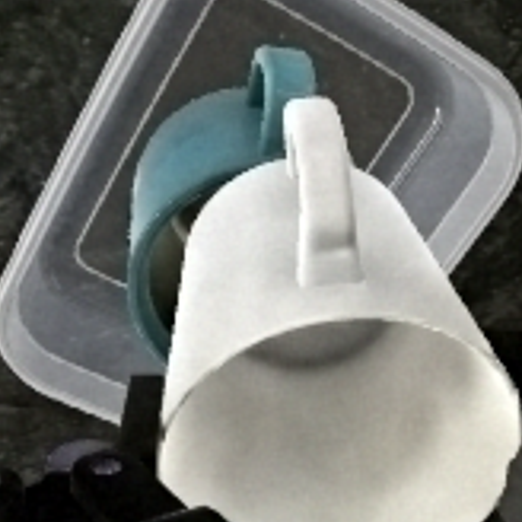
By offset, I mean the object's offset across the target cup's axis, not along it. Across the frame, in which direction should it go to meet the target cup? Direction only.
left

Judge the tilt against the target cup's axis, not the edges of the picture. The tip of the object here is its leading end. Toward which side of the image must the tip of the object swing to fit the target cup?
Left

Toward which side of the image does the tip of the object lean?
Right

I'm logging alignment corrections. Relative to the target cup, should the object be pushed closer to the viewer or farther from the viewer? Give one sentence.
It should be pushed farther from the viewer.
